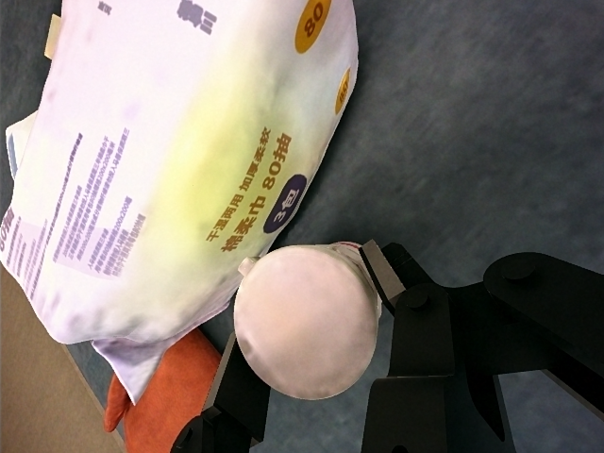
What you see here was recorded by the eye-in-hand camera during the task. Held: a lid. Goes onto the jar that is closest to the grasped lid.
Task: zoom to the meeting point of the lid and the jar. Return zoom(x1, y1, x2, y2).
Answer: zoom(180, 200, 430, 450)
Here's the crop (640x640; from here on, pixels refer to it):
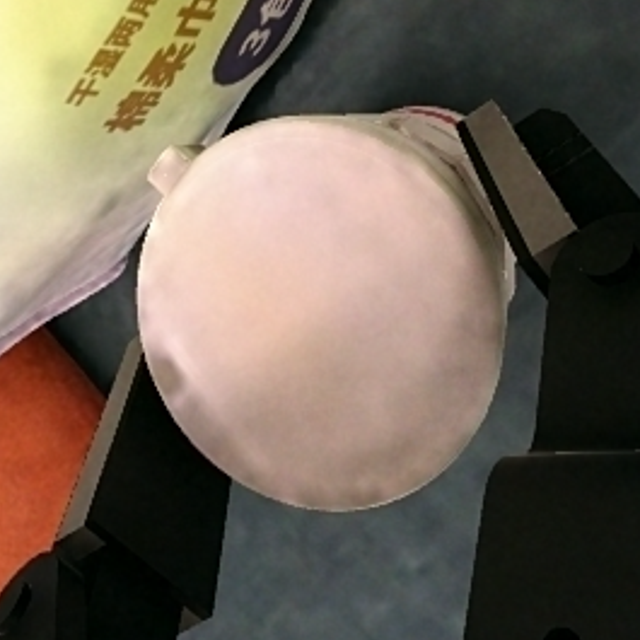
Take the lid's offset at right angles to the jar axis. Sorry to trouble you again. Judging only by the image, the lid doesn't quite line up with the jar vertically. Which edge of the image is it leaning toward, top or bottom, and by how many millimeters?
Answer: Top, 1.7 mm
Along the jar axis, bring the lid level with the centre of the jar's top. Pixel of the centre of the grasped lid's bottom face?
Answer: [369, 250]
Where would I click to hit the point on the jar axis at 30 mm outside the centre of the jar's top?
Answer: [290, 324]
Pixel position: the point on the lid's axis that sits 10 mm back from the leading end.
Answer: [310, 303]
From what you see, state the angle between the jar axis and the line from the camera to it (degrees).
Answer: 27.0 degrees
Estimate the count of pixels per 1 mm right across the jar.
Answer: 5.3
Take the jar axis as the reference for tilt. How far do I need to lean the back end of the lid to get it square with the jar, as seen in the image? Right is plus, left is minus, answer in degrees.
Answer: -6.2°
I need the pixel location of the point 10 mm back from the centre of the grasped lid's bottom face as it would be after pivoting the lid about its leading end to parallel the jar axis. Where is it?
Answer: [303, 309]
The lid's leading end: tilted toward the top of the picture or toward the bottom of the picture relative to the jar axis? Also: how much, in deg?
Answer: Down, 6.2 degrees
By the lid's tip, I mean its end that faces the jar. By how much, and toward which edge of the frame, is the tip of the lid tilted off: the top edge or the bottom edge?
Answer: 6.2° toward the bottom edge
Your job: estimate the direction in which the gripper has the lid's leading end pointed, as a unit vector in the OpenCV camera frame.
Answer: [0.31, 0.06, 0.95]
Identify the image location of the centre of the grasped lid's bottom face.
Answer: [330, 285]
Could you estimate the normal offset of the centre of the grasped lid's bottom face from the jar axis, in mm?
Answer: 2.1 mm
